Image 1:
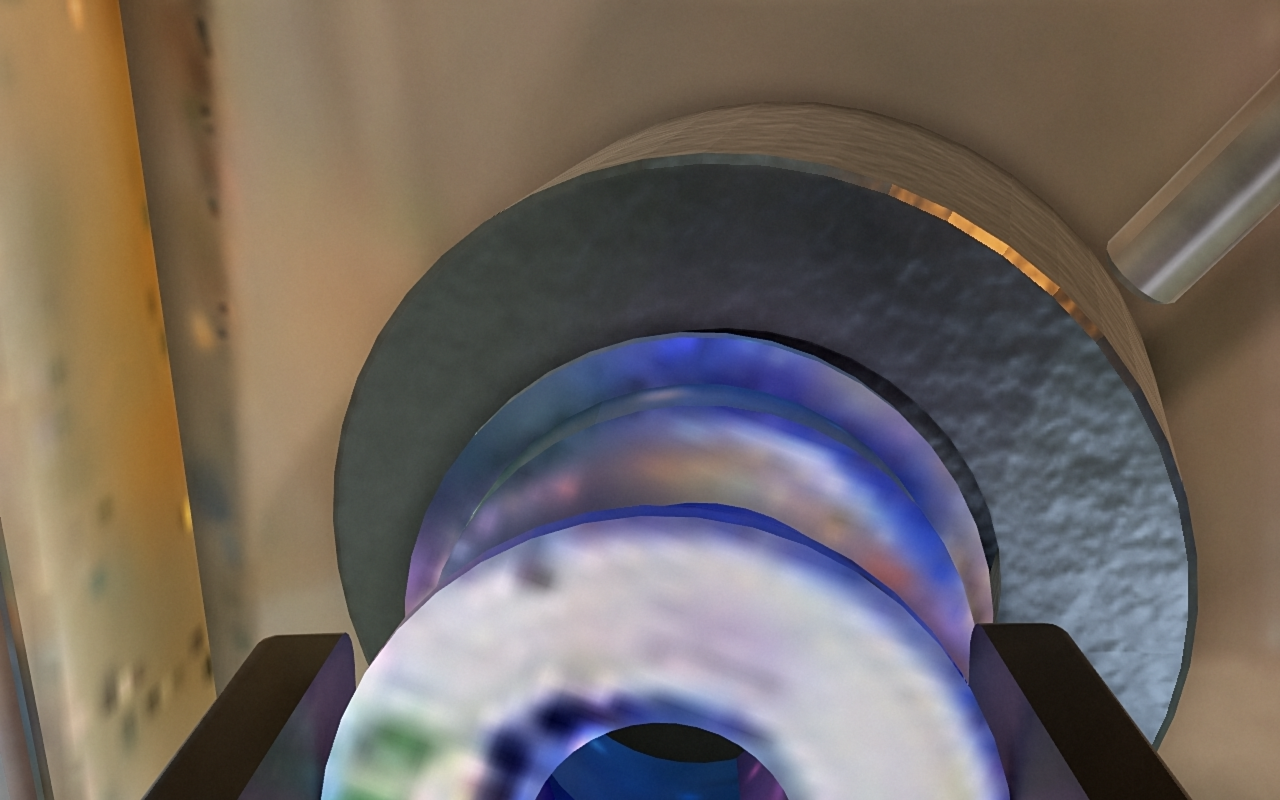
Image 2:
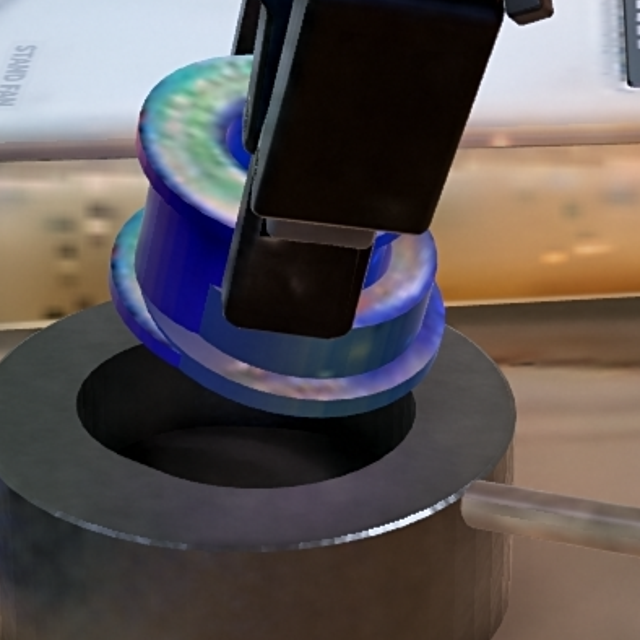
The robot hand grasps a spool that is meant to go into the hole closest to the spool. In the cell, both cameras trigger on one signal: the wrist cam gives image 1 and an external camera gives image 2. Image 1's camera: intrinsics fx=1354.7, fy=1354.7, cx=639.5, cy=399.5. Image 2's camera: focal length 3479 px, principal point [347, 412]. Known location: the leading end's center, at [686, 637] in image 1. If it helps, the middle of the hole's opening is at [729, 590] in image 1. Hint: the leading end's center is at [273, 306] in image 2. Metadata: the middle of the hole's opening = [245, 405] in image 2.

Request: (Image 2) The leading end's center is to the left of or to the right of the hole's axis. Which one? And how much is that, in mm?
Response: right, 5 mm
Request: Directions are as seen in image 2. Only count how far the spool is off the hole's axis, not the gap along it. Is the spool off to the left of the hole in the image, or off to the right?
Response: It's off to the right.
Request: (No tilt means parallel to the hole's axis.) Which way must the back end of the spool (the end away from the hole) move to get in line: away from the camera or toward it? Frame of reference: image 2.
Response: Away from the camera
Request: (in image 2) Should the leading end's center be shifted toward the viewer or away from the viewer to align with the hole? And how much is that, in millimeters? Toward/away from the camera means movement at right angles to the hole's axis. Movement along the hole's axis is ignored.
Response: 0 mm
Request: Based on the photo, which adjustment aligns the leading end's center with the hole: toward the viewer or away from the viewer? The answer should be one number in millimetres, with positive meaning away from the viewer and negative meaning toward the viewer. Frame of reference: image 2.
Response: 0
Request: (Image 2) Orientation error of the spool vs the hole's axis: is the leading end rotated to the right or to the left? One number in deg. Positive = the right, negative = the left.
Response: -12
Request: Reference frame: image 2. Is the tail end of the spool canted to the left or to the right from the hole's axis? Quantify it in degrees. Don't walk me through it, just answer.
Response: right, 12°
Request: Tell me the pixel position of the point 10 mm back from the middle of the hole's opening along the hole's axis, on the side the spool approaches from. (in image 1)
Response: [710, 635]
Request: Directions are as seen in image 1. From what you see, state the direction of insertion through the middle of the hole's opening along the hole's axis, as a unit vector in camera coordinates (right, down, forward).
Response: [0.26, -0.34, 0.90]
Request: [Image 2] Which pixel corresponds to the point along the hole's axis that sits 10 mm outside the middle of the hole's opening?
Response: [244, 355]
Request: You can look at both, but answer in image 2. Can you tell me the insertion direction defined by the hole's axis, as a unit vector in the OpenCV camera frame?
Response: [0.00, 0.87, 0.50]
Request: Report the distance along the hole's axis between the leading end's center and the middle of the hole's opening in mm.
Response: 19 mm
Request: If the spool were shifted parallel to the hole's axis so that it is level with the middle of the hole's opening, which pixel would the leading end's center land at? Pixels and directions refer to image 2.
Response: [274, 403]
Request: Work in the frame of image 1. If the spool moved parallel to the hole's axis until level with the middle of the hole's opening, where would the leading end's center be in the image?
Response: [726, 548]
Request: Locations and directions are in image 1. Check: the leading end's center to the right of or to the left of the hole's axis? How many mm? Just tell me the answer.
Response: left, 2 mm
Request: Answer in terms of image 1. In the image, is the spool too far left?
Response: Yes
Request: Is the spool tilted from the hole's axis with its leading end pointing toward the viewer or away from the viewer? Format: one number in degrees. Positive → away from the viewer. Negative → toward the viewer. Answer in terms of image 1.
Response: 16
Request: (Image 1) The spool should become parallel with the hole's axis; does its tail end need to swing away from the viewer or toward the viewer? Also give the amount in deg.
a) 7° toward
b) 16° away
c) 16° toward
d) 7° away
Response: b
